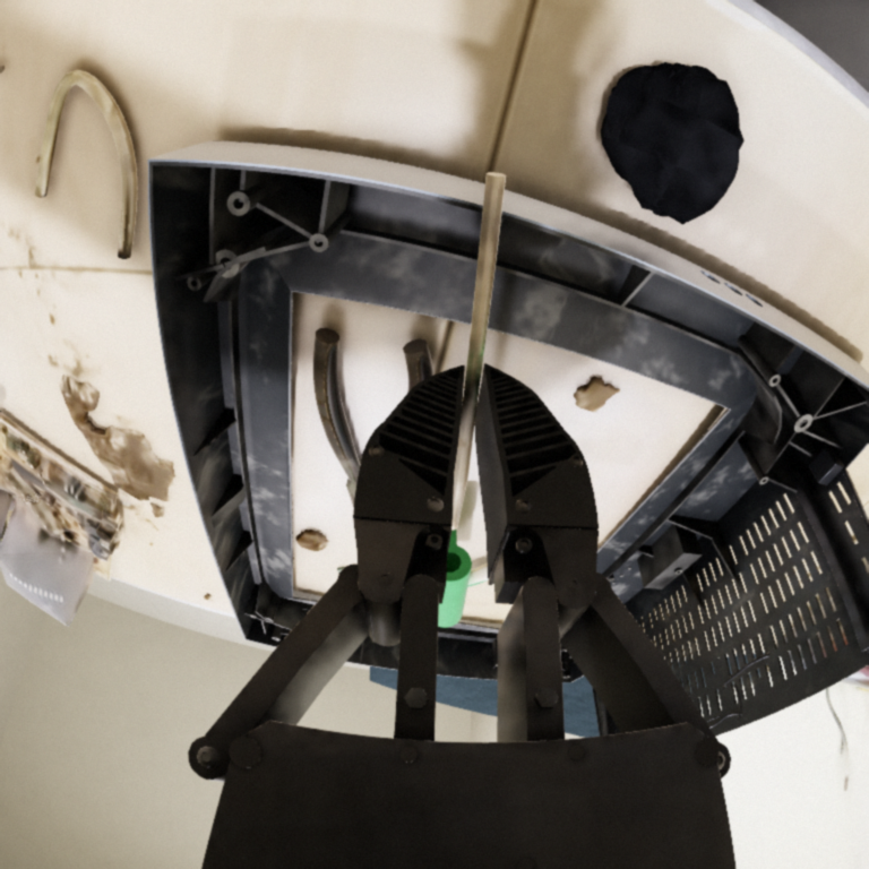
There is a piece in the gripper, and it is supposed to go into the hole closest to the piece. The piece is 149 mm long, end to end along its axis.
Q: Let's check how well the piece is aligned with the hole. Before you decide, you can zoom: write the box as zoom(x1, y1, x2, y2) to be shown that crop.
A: zoom(370, 440, 520, 590)
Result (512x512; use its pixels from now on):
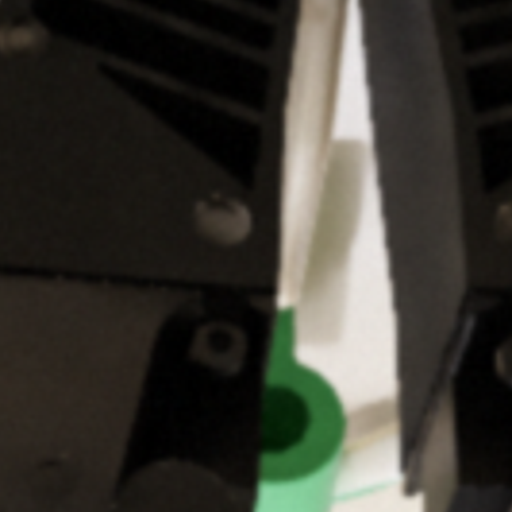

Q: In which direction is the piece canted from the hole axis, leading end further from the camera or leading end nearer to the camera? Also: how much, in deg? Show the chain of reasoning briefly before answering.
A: Leading end at [283, 295]
50 mm back along its center line: [318, 40]
If it were straight, that would be at [308, 30]
The difference has a component of 8.3 px nearer to the camera
At about 6.5 px/mm, that's 8.3 / 6.5 = 1.3 mm
Its back end leans asin(1.3 / 50) = 1° that way, so its leading end points further from the camera
Answer: 1° further

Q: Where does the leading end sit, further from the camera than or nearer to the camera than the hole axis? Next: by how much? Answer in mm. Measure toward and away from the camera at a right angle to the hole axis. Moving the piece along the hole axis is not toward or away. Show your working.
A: Leading end at [283, 295], hole at [271, 418]
Gap along the axis ≈ 25.7 mm
Pushed straight in, it lands at [274, 394]
Its miss has a component of 24.5 px further from the camera
Scale that way ≈ 5.8 px/mm
Offset = 24.5 / 5.8 = 4.2 mm
Answer: 4.2 mm further

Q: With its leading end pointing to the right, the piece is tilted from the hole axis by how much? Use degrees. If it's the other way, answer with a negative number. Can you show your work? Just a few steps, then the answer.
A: Leading end at [283, 295]
50 mm back along its center line: [318, 40]
If it were straight, that would be at [308, 30]
The difference has a component of 10.8 px to the right
At about 9.12 px/mm, that's 10.8 / 9.12 = 1.2 mm
Its back end leans asin(1.2 / 50) = 1° that way, so its leading end points to the left
Answer: -1
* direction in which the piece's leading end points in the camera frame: [-0.04, 0.71, 0.70]
